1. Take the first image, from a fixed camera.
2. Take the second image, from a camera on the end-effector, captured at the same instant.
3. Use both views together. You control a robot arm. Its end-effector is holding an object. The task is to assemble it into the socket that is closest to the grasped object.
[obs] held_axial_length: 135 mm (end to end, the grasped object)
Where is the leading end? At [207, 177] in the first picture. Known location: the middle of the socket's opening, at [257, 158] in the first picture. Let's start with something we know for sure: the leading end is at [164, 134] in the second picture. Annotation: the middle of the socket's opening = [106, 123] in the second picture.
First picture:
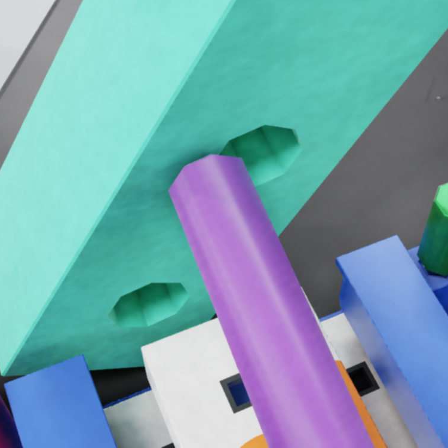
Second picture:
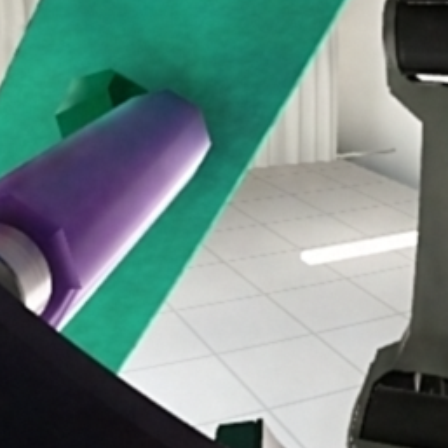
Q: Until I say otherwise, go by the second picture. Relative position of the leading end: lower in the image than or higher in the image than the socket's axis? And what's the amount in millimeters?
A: 0.7 mm lower
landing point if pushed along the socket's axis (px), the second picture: [168, 131]
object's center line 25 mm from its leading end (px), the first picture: [244, 264]
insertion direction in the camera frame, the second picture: [0.37, -0.29, 0.88]
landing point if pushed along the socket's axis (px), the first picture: [203, 168]
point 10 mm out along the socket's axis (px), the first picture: [272, 190]
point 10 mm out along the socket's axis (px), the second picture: [90, 133]
